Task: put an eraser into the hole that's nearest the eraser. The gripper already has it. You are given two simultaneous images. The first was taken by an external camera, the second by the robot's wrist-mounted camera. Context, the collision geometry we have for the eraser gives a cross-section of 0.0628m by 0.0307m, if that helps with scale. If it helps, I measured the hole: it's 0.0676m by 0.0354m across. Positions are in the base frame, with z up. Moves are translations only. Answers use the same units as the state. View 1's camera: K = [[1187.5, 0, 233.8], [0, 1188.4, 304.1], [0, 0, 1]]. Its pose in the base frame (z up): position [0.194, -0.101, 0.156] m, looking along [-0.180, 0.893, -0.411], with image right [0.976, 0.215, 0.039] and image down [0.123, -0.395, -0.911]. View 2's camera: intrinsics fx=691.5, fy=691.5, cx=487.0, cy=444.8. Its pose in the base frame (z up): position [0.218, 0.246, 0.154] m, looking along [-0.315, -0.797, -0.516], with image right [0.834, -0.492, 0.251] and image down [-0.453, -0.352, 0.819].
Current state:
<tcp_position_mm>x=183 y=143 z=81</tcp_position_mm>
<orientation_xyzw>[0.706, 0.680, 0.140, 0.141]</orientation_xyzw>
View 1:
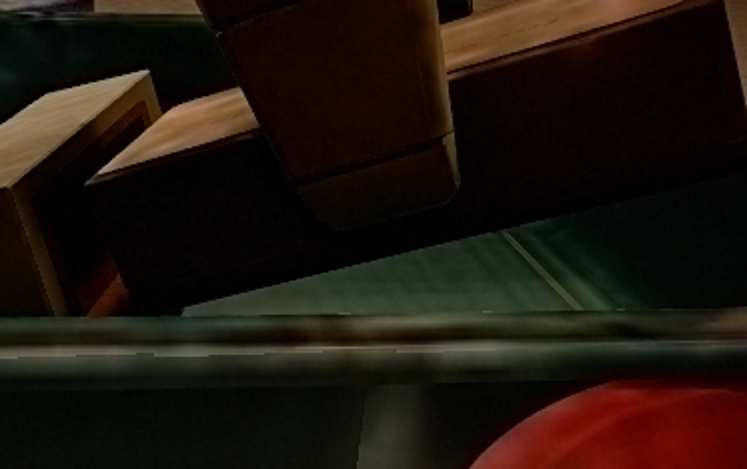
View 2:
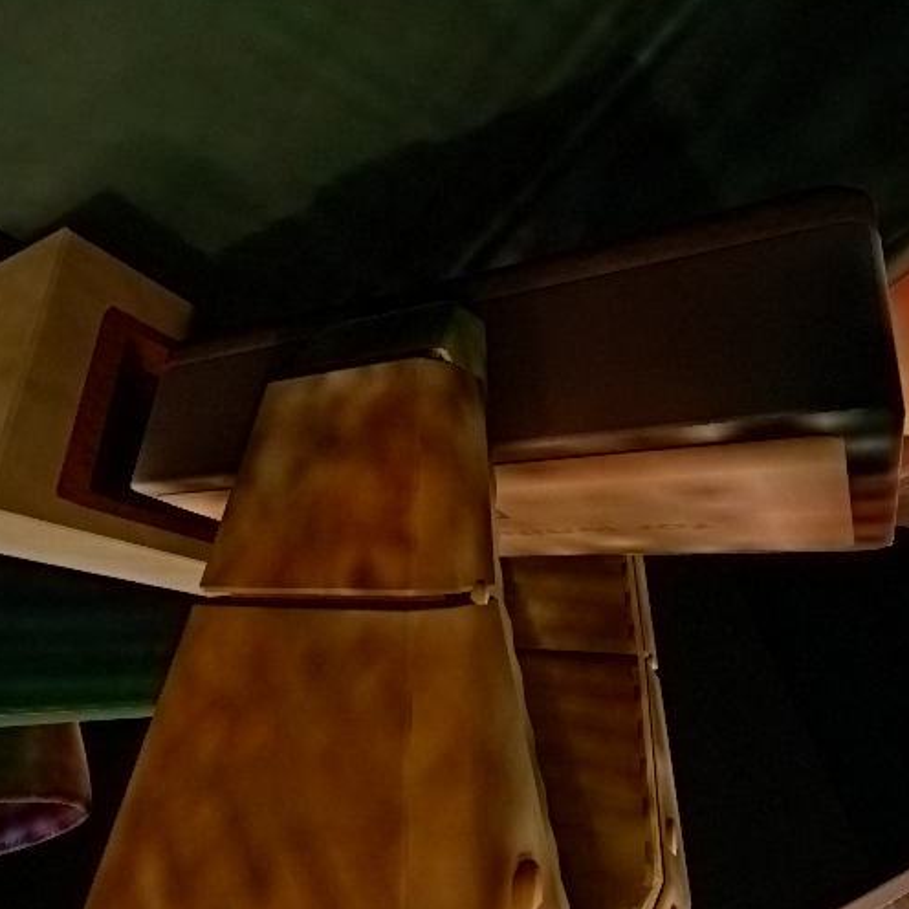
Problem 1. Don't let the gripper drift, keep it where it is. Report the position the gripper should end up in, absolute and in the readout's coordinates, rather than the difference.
x=183 y=143 z=81
